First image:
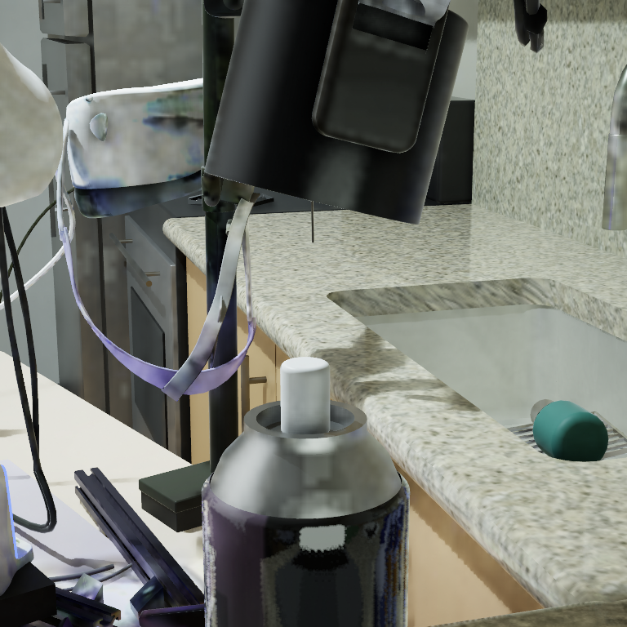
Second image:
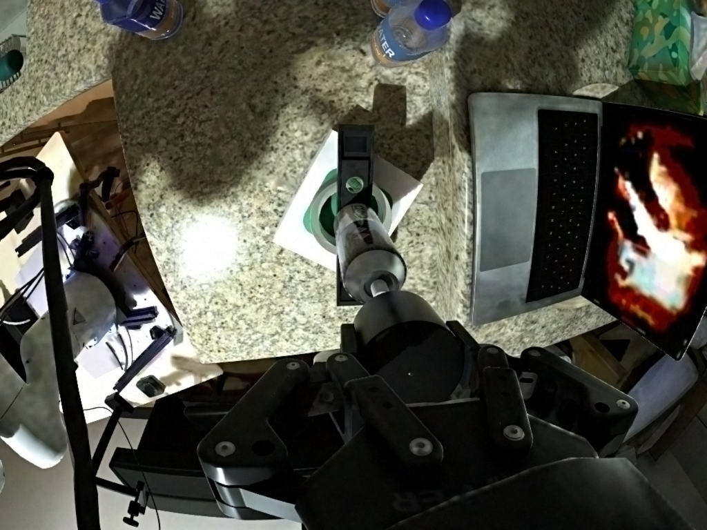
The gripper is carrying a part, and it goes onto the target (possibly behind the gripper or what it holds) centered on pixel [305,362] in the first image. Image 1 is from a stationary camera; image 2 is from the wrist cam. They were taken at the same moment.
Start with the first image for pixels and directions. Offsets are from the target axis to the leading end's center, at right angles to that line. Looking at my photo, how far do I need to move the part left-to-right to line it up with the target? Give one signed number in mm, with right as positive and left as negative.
-1.5 mm
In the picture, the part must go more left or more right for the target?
More left
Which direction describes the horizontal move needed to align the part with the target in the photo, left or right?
Left
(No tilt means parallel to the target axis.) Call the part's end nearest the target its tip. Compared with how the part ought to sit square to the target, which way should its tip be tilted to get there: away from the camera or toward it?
Away from the camera
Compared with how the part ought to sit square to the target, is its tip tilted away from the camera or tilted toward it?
Toward it
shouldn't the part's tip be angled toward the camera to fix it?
no
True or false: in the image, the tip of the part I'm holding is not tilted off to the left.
False
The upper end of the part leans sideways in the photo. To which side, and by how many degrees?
Right, 14°
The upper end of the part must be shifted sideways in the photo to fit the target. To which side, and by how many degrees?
Left, 14°
